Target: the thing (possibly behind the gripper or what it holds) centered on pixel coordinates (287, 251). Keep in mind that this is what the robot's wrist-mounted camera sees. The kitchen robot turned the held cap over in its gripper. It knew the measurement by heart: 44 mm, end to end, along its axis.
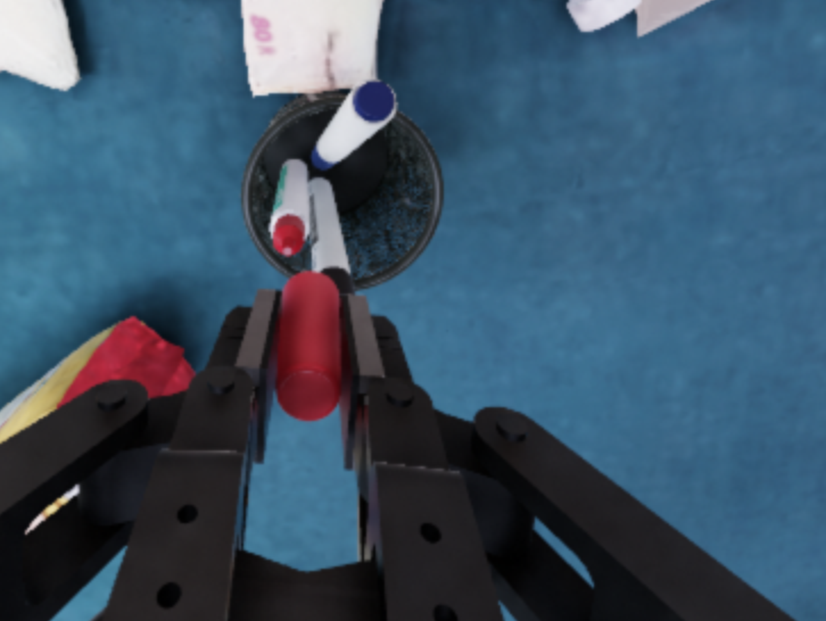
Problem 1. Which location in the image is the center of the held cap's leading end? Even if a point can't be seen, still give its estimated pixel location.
[310, 297]

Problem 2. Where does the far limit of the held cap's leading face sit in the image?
[311, 323]

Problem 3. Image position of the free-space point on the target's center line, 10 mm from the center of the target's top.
[287, 263]

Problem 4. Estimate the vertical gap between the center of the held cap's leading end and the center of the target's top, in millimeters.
28.9 mm

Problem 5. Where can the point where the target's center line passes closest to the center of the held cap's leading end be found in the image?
[287, 289]

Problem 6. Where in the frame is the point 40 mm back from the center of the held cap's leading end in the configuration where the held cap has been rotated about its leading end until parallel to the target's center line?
[319, 385]

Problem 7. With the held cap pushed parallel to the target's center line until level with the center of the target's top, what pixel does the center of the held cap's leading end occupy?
[306, 258]

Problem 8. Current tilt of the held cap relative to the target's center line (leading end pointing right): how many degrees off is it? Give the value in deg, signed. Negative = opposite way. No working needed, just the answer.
4

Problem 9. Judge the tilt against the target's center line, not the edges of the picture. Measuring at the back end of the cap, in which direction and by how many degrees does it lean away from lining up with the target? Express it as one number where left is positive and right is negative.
+4°

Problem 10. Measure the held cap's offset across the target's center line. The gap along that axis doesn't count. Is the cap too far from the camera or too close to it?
Too far from the camera, by 3.2 mm.

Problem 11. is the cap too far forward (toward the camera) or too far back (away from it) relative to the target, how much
too far back, 3.2 mm

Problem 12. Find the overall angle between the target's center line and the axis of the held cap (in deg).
4°
